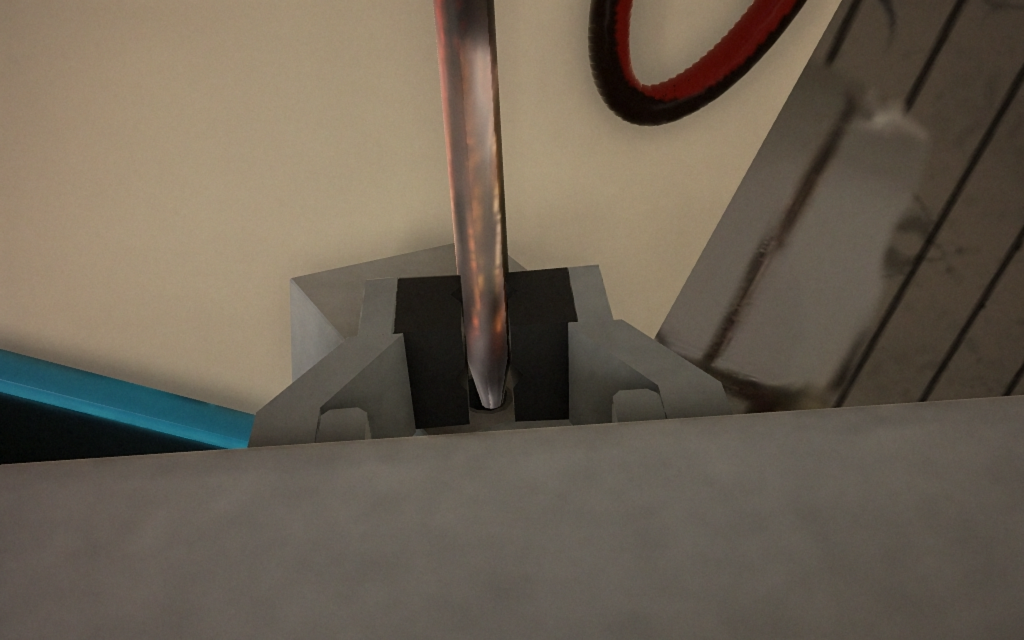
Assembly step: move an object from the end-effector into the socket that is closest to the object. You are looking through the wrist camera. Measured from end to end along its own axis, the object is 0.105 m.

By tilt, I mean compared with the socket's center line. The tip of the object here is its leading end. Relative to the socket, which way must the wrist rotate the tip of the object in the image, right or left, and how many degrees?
Left, 9 degrees
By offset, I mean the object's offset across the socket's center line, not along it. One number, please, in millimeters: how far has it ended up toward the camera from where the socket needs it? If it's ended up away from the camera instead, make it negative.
+9.5 mm
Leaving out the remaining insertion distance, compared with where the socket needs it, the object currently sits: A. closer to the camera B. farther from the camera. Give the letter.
A
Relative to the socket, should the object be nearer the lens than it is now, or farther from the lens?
Farther
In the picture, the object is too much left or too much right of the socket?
Too much right
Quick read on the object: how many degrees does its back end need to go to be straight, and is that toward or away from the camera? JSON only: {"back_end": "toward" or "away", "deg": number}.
{"back_end": "toward", "deg": 3}
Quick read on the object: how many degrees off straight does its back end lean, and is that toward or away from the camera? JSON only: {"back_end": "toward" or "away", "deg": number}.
{"back_end": "away", "deg": 3}
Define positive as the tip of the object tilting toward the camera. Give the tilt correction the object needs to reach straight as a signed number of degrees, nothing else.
-3
